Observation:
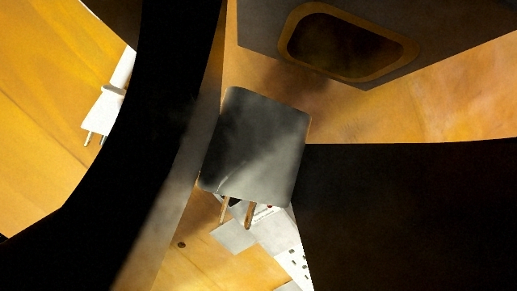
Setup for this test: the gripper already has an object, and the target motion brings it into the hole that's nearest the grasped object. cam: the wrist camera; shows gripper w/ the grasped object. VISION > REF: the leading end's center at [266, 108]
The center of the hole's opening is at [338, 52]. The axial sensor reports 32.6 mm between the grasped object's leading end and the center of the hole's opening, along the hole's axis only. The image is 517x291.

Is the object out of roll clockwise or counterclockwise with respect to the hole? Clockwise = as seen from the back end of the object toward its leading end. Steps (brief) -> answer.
Across its leading end, its midline runs from [225, 92] to [303, 122]
Matched to the hole, that would run from [225, 94] to [305, 121]
So it's rolled about 8° clockwise
Final answer: Clockwise

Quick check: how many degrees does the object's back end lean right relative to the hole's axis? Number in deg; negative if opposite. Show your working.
Leading end at [266, 108]
50 mm back along its center line: [237, 209]
If it were straight, that would be at [238, 207]
The difference has a component of 0.7 px right
At about 2.08 px/mm, that's 0.7 / 2.08 = 0.3 mm
Its back end leans asin(0.3 / 50) = 0° that way
Final answer: 0

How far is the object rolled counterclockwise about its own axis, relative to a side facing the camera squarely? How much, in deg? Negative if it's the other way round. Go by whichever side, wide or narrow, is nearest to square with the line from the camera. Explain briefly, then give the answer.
Across its leading end, its midline runs from [225, 92] to [303, 122]
Square to the camera, that would run from [225, 96] to [307, 120]
So it's rolled about 14° clockwise
Final answer: -14

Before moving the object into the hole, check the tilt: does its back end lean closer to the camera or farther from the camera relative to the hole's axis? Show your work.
Leading end at [266, 108]
50 mm back along its center line: [237, 209]
If it were straight, that would be at [238, 207]
The difference has a component of 3.1 px closer to the camera
At about 0.89 px/mm, that's 3.1 / 0.89 = 3.5 mm
Its back end leans asin(3.5 / 50) = 4° that way, so its leading end points farther from the camera
Final answer: Closer

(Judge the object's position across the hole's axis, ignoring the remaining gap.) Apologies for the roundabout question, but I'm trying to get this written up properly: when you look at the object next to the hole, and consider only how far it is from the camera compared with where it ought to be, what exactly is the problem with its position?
It's too far from the camera

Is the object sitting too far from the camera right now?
Yes

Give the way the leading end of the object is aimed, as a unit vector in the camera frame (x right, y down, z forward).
[0.28, -0.96, 0.09]

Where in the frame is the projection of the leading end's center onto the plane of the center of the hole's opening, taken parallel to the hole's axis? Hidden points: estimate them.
[284, 45]
